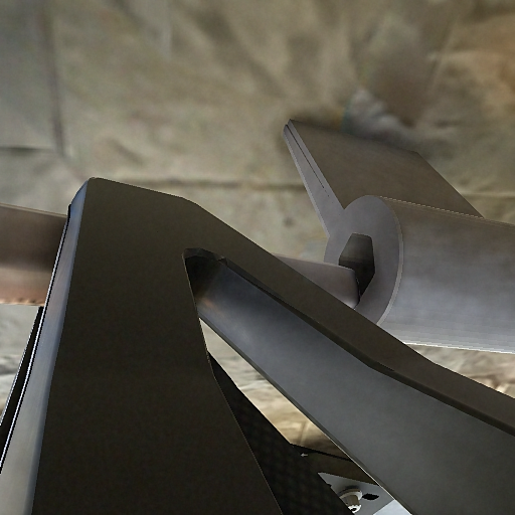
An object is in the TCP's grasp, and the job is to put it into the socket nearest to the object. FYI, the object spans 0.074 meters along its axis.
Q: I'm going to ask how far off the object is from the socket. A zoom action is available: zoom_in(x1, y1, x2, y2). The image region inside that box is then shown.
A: zoom_in(210, 190, 440, 420)
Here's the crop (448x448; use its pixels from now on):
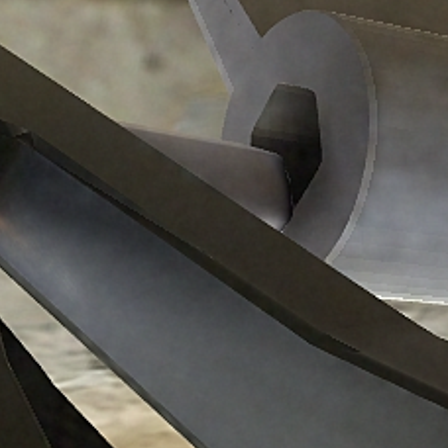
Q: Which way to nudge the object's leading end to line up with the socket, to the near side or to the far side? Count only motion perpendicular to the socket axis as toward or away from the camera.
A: far side
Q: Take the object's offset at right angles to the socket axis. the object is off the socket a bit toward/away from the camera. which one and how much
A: toward, 2.0 mm
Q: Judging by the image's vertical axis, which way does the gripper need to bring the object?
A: Up
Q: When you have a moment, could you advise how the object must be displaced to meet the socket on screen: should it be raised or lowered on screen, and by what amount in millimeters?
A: Raised, 5.4 mm
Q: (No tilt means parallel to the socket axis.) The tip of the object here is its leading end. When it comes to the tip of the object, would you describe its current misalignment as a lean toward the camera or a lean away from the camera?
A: Away
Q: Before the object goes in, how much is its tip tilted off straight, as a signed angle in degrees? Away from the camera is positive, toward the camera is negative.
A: +23°
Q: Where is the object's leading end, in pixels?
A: (251,199)
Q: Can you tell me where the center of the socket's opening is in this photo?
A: (283,147)
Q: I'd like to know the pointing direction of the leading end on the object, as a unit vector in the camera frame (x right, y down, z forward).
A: [0.73, 0.12, 0.67]
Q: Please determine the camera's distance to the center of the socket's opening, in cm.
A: 9.4 cm
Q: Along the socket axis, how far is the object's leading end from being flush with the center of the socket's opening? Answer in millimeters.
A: 3.8 mm
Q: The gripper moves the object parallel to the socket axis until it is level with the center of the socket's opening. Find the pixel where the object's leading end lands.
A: (286,204)
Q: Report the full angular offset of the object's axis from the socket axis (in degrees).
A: 23 degrees
